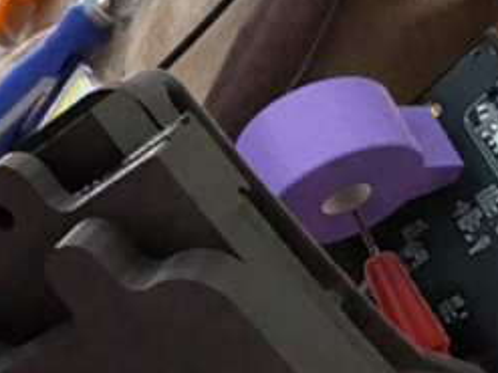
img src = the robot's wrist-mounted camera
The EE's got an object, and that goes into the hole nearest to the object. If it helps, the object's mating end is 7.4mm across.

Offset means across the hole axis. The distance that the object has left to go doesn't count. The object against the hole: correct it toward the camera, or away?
toward the camera
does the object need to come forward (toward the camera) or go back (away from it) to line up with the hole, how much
forward, 1.9 mm
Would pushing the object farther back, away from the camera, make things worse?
Yes
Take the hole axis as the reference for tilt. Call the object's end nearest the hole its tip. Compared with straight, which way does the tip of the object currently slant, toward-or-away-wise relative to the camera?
Toward the camera
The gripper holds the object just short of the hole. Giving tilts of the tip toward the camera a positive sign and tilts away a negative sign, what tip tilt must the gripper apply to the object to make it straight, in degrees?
-9°
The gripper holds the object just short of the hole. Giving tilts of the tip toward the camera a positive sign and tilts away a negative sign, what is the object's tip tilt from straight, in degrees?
+9°
